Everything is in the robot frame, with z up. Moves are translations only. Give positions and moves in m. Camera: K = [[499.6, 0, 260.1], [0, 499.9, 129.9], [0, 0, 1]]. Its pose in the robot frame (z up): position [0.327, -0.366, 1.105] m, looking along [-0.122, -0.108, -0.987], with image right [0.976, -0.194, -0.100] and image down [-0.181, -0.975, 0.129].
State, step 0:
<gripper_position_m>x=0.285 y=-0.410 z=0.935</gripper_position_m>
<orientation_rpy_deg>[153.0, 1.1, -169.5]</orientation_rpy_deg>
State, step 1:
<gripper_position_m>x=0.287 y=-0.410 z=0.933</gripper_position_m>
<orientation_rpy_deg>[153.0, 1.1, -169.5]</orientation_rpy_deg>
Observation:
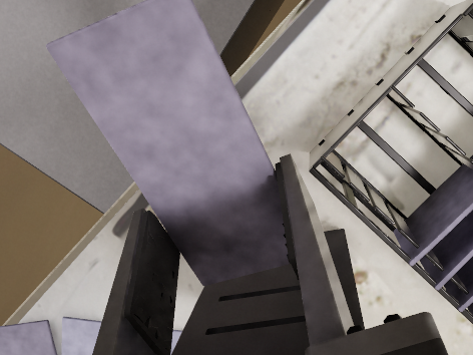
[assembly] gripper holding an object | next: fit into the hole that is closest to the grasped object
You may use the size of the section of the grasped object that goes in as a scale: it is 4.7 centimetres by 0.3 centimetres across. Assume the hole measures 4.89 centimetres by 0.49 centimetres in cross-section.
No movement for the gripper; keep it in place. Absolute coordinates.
x=0.287 y=-0.410 z=0.933
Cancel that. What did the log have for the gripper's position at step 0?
x=0.285 y=-0.410 z=0.935
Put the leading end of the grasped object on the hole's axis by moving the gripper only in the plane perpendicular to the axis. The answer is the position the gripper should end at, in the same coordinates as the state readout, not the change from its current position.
x=0.285 y=-0.410 z=0.930
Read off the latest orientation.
[153.0, 1.1, -169.5]
